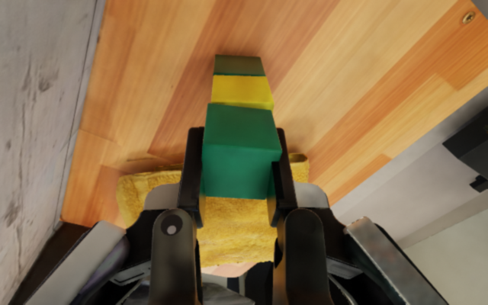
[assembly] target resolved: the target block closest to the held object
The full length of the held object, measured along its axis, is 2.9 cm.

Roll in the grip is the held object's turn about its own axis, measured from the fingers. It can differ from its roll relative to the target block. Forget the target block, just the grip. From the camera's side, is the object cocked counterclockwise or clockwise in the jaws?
clockwise

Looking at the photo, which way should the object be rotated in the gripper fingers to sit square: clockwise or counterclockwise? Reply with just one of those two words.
counterclockwise

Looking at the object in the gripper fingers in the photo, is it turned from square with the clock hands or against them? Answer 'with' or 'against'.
with

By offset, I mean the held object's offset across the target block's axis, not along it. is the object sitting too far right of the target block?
no

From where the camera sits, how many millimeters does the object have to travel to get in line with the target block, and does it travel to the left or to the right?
2.9 mm, to the right

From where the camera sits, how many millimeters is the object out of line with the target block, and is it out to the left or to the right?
2.9 mm, to the left

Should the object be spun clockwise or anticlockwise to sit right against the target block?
anticlockwise
